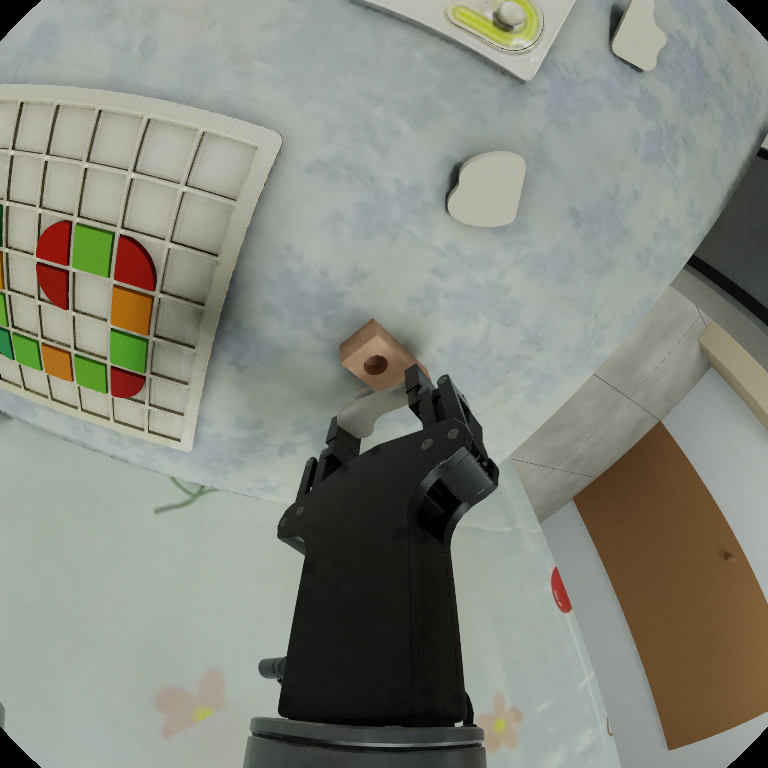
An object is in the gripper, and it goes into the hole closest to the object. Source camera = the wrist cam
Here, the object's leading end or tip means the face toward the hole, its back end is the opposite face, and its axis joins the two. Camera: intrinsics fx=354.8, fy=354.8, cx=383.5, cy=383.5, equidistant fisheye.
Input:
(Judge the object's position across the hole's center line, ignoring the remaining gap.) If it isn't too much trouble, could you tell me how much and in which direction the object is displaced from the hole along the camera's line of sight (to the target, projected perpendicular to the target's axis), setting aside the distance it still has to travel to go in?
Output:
2.9 mm away from the camera
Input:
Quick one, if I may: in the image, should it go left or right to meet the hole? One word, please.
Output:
right
